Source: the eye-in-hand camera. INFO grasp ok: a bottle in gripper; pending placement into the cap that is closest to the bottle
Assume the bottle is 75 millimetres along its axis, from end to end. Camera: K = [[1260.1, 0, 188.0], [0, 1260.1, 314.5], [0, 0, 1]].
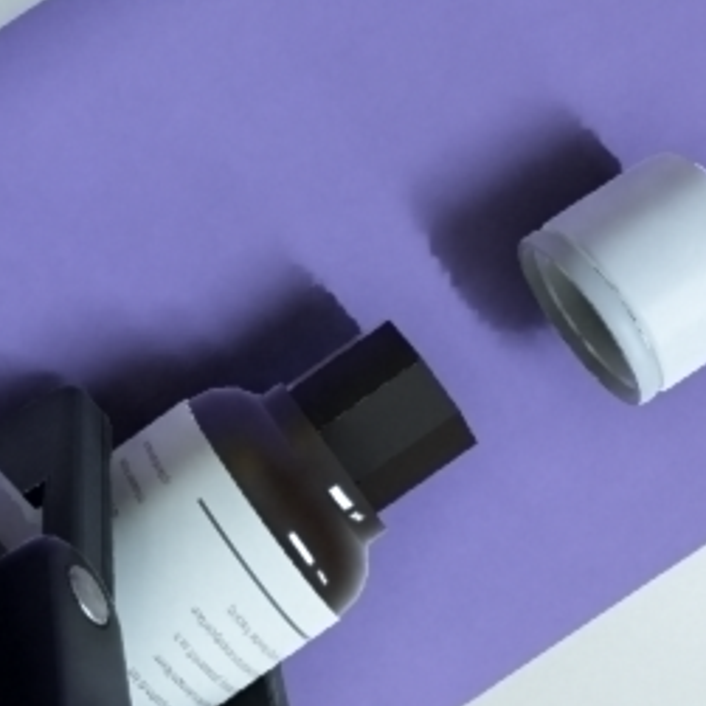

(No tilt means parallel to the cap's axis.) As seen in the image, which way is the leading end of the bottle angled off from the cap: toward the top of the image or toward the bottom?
top
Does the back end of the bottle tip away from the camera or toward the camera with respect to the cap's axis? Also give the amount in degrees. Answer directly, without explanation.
away, 1 degree
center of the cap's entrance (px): (577, 323)
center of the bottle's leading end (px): (429, 378)
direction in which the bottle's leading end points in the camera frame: [0.81, -0.58, -0.03]
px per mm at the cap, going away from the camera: 2.1
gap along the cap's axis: 16.7 mm
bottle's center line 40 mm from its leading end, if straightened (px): (113, 586)
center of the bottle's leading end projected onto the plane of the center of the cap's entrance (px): (562, 291)
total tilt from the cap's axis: 2 degrees
